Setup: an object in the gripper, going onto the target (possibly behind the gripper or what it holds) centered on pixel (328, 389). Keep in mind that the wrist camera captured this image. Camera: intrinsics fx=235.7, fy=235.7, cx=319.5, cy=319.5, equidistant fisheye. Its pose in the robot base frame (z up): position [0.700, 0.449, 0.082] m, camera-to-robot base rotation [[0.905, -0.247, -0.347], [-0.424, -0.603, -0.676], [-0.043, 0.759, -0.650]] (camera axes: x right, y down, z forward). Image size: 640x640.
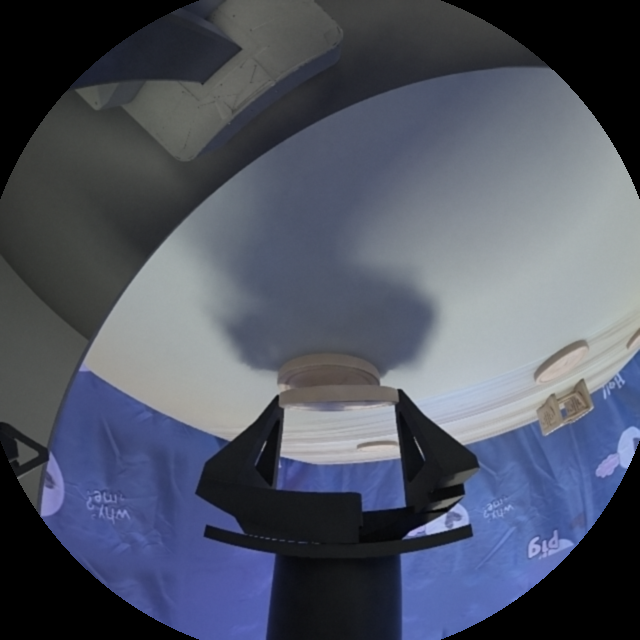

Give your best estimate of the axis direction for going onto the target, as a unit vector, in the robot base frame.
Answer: [0.00, 0.00, -1.00]
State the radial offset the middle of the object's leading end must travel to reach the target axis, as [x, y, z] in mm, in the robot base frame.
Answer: [-13.7, -14.0, 0.0]
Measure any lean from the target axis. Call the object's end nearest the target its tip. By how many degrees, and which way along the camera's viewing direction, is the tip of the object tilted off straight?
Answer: 15° toward the camera
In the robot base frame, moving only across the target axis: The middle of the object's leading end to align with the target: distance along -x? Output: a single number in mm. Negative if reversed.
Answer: 13.7
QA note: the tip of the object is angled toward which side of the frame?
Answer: Left
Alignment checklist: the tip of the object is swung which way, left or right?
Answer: left
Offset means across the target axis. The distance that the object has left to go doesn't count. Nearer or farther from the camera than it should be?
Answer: nearer
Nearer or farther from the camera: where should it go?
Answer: farther
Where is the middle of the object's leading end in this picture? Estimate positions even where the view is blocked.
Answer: (338, 394)
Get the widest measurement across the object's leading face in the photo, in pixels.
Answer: 118
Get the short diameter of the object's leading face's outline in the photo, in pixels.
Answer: 16
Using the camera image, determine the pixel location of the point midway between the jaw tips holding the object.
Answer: (338, 398)
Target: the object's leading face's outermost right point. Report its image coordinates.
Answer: (395, 391)
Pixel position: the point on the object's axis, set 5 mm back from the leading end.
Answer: (338, 402)
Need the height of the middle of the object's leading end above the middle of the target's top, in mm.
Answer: 11.7
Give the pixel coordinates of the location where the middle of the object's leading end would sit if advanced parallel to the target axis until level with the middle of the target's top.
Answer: (338, 379)
